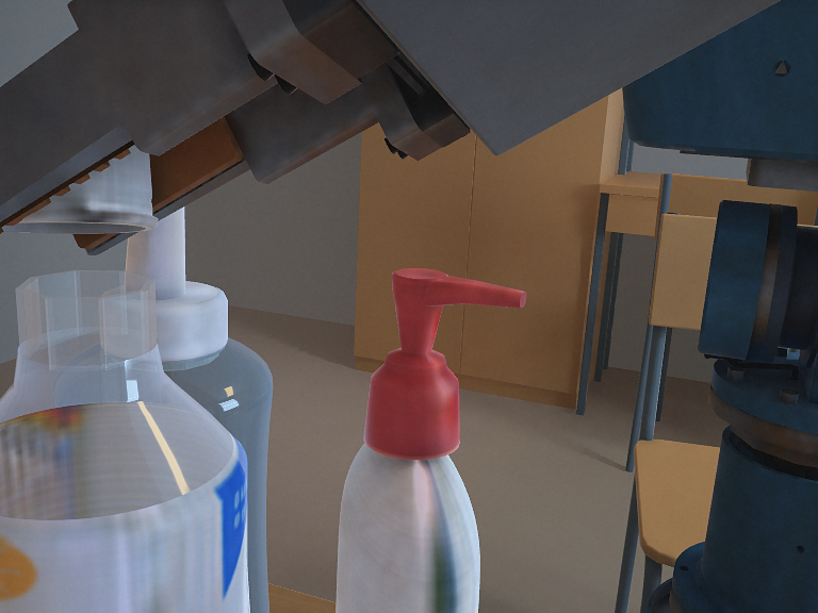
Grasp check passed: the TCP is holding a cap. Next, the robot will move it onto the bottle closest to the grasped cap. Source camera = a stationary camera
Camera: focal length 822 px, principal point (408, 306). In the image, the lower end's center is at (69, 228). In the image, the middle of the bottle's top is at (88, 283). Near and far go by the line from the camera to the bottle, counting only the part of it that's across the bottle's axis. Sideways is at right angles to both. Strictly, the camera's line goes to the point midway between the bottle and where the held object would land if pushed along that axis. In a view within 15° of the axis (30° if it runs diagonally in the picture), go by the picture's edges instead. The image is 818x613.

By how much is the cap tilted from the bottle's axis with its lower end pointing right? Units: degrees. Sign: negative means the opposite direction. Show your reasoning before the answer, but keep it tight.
Lower end at (69, 228)
10 mm back along its center line: (68, 172)
If it were straight, that would be at (66, 172)
The difference has a component of 1.2 px right
At about 6.09 px/mm, that's 1.2 / 6.09 = 0.2 mm
Its rear end leans asin(0.2 / 10) = 1° that way, so its lower end points left
So: -1

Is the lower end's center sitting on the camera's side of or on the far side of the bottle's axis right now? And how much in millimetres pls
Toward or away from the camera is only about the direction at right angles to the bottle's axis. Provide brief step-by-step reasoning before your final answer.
Lower end at (69, 228), bottle at (88, 283)
Gap along the axis ≈ 11.1 mm
Pushed straight on, it lands at (73, 288)
Its miss has a component of 4.2 px towards the camera
Scale that way ≈ 1.26 px/mm
Offset = 4.2 / 1.26 = 3.3 mm
So: Camera's side, 3.3 mm

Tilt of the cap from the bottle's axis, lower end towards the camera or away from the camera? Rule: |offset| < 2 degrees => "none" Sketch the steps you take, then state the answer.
If it were straight, the cap would be seen about 80° from end-on
It's seen about 94° from end-on
Its rear end leans 94 - 80 = 14° away from the camera, so its lower end points towards the camera
So: Towards
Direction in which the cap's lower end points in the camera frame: [0.02, 1.00, 0.02]
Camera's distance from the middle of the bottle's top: 16.5 cm
